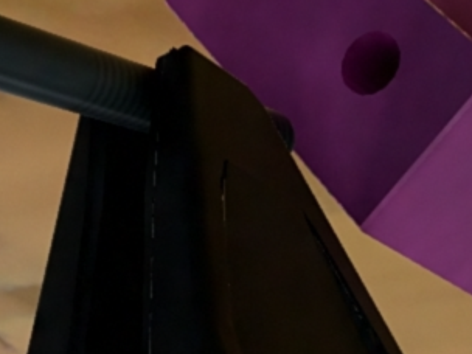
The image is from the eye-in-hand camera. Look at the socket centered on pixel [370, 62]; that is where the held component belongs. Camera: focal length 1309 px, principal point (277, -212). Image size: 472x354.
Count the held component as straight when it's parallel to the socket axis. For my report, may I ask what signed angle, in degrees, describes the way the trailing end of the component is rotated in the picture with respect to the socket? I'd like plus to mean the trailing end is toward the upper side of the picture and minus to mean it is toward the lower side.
-7.7°

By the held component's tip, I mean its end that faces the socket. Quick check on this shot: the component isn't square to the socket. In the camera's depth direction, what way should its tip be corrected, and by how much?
Toward the camera, 4.0°

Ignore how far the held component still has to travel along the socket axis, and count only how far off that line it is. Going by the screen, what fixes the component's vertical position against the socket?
Bring it higher

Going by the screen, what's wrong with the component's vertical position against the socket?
It's low

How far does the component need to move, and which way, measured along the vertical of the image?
12.4 mm toward the top
